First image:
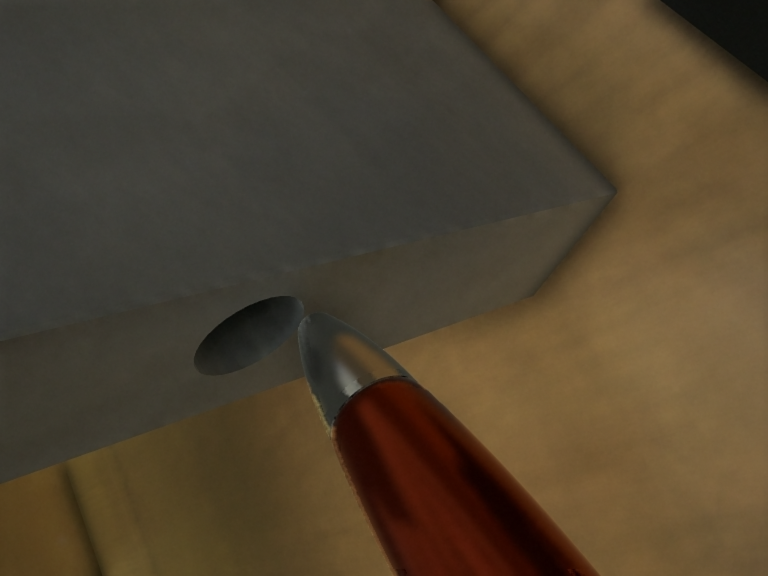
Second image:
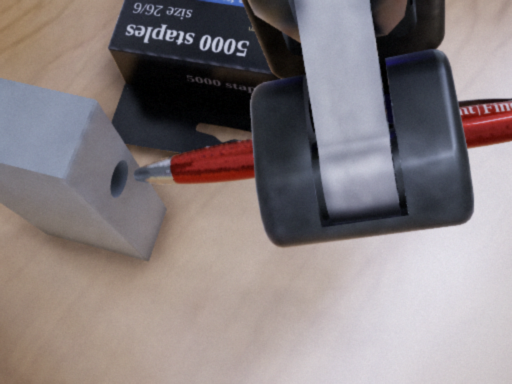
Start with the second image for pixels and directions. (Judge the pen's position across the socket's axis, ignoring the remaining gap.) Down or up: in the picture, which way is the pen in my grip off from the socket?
up
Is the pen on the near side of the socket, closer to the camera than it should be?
No
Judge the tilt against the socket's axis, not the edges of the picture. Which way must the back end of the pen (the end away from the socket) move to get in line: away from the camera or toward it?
Away from the camera
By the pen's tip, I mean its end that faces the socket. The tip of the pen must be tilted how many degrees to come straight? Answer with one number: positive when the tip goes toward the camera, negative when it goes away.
+7°
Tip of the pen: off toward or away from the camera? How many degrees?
Away, 7°
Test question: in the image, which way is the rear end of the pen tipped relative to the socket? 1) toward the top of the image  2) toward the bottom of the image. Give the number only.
1
